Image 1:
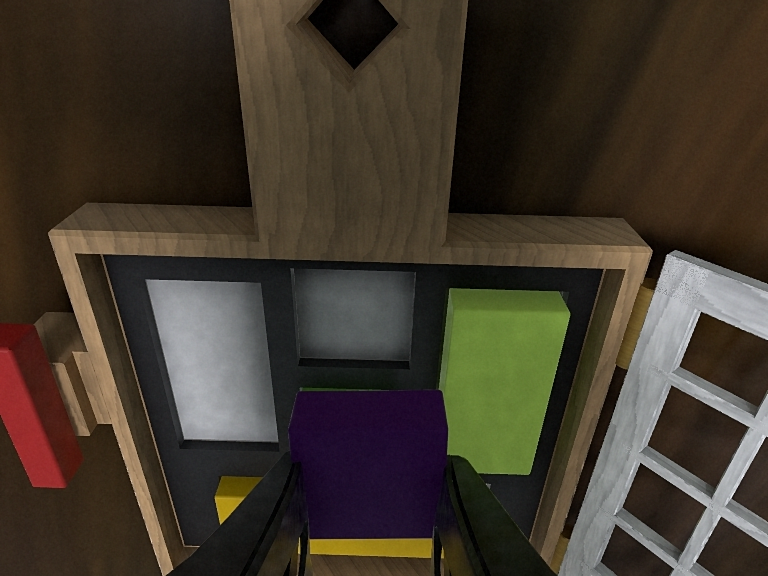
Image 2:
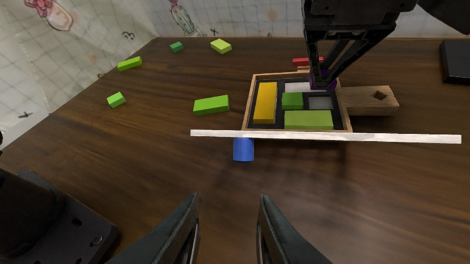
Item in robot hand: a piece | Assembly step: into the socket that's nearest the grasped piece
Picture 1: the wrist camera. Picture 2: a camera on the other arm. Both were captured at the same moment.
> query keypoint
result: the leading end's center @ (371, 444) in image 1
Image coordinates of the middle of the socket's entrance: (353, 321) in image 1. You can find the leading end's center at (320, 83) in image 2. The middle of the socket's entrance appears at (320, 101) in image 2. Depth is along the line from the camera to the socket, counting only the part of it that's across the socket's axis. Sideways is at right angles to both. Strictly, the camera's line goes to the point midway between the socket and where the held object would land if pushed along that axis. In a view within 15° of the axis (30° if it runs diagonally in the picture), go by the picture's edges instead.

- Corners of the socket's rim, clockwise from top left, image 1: (289, 267), (416, 271), (410, 369), (297, 366)
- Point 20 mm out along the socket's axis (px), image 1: (347, 374)
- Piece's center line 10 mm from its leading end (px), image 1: (370, 483)
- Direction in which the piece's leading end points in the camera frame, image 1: [0.00, -0.44, 0.90]
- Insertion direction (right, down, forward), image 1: [0.01, -0.52, 0.86]
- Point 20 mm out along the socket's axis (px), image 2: (322, 90)
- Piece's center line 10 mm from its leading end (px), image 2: (322, 76)
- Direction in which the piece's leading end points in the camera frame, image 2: [0.11, 0.63, 0.77]
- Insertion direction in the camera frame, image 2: [0.19, 0.64, 0.74]
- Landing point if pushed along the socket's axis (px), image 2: (316, 104)
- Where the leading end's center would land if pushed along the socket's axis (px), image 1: (376, 338)
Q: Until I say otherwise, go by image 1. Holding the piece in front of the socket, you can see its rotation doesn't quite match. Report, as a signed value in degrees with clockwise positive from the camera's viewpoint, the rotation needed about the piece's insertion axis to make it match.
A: +2 degrees
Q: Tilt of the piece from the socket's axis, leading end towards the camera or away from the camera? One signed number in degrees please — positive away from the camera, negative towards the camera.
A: 5
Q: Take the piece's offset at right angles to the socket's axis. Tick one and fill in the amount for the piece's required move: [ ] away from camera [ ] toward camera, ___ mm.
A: Toward camera, 4.5 mm
